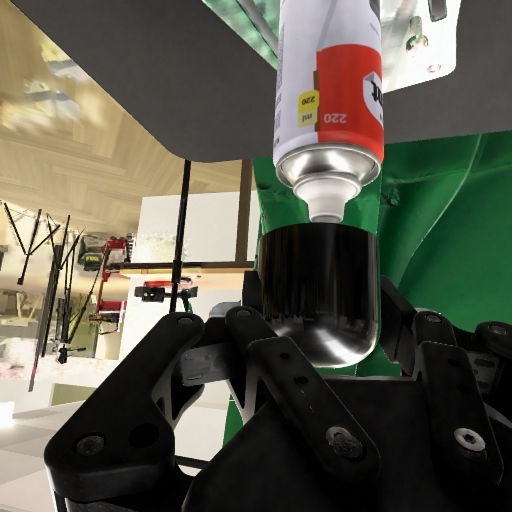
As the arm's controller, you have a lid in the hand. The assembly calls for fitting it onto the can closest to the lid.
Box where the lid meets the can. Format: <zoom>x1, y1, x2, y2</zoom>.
<zoom>210, 150, 450, 390</zoom>
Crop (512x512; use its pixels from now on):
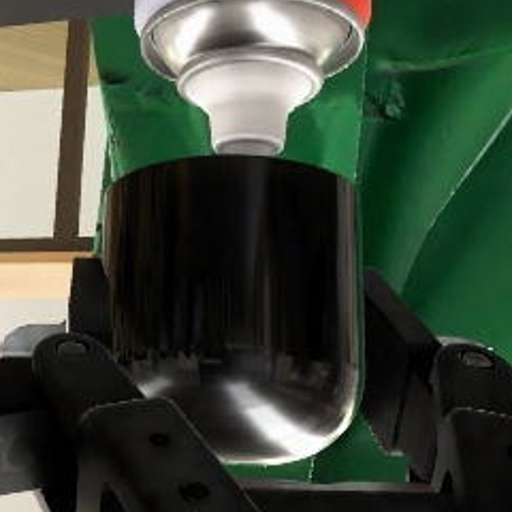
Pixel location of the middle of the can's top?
[247, 150]
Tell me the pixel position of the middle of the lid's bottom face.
[229, 204]
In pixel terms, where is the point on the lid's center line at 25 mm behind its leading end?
[228, 319]
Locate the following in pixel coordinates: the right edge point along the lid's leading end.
[359, 204]
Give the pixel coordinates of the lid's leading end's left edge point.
[105, 203]
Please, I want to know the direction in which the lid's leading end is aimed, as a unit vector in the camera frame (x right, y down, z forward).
[0.06, -0.95, 0.31]
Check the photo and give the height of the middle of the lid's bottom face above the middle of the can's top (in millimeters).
13.2
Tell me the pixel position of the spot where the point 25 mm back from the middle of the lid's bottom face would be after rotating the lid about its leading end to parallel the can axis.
[227, 321]
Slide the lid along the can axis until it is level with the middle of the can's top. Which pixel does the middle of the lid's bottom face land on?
[230, 145]
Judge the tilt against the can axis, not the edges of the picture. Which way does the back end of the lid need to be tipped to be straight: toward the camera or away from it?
The back end needs to be tipped away from the camera.
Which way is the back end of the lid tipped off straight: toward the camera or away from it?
The back end is tipped toward the camera.
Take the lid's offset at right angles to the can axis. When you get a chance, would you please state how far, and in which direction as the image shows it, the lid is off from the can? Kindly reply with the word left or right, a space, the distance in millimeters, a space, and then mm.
left 3.8 mm
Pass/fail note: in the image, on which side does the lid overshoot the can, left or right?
Left
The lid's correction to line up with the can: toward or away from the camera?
Away
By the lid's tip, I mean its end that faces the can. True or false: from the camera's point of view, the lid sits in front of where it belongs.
True
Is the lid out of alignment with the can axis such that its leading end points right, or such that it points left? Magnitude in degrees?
0 degrees
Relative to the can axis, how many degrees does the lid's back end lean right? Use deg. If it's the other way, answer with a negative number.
0
